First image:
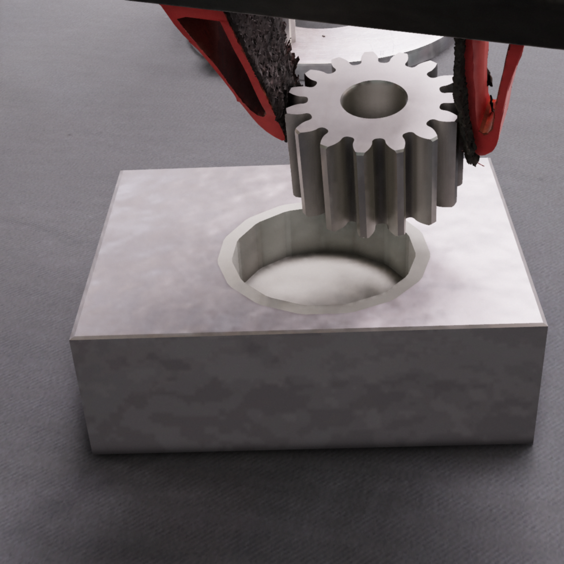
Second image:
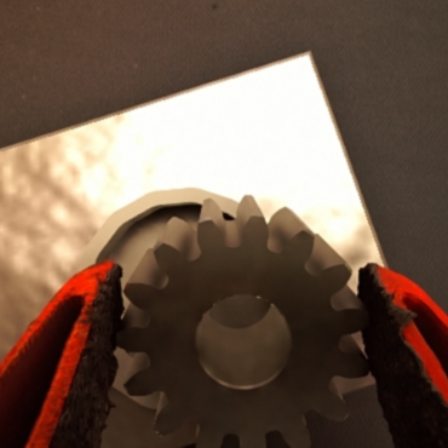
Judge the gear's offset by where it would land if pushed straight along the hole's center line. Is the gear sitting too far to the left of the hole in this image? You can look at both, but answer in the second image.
No
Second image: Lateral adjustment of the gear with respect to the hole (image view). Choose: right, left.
Left
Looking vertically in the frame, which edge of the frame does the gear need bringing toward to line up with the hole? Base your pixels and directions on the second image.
The bottom edge
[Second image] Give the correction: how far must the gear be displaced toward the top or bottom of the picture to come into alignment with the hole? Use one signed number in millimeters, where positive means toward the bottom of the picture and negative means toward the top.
+4 mm
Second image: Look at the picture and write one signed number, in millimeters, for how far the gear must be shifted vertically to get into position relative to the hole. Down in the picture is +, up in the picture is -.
+4 mm
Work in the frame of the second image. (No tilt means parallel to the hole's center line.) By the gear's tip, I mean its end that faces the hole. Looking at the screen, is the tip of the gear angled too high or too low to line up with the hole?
Too high
